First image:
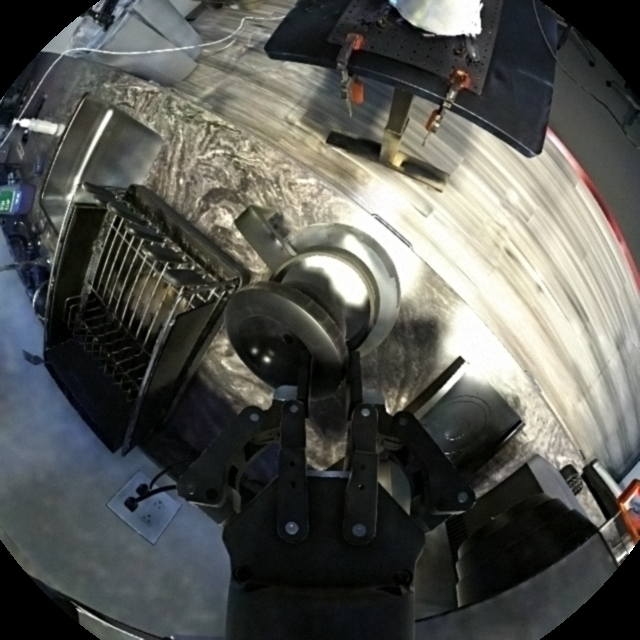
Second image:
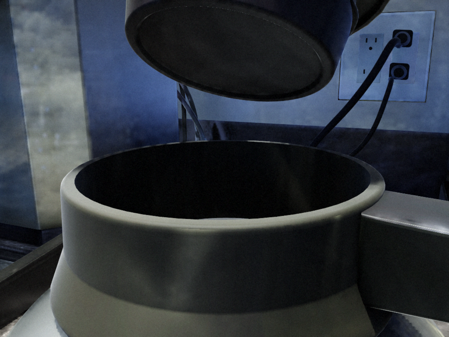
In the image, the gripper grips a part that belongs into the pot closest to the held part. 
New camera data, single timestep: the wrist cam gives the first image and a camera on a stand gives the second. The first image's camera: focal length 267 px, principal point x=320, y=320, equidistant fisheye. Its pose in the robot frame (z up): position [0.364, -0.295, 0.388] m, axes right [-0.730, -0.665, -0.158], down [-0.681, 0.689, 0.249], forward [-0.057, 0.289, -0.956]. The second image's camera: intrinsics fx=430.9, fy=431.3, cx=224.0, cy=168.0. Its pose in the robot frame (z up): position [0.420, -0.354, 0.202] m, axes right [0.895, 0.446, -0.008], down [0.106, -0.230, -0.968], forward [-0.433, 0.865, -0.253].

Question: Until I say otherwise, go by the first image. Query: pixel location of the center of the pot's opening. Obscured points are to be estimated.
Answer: x=316, y=309
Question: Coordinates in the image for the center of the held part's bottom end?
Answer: x=306, y=318
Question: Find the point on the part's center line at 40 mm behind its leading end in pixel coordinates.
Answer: x=276, y=352
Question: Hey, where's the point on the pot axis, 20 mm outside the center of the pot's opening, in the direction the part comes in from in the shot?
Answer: x=312, y=315
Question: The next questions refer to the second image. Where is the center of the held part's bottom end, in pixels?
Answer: x=228, y=61
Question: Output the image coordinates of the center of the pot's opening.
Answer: x=222, y=168
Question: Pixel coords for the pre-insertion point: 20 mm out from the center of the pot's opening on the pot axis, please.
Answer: x=222, y=106
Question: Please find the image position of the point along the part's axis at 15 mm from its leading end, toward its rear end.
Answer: x=237, y=18
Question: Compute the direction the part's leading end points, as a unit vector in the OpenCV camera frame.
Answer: [-0.20, 0.96, -0.19]
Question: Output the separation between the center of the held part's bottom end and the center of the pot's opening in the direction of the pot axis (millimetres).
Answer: 33.7 mm
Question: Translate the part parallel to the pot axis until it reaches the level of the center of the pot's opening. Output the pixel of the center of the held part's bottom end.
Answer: x=228, y=168
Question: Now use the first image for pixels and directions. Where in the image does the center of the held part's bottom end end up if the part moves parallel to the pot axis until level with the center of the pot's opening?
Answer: x=314, y=309
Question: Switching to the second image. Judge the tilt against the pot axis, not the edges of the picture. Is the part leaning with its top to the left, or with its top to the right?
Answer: Top to the right
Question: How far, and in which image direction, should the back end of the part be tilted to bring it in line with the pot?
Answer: 12° to the left
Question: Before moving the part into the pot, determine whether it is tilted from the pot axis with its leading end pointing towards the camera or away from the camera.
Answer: Towards
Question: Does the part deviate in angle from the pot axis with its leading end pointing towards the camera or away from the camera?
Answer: Towards
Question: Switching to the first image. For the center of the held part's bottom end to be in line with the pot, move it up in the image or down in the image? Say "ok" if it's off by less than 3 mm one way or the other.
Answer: ok
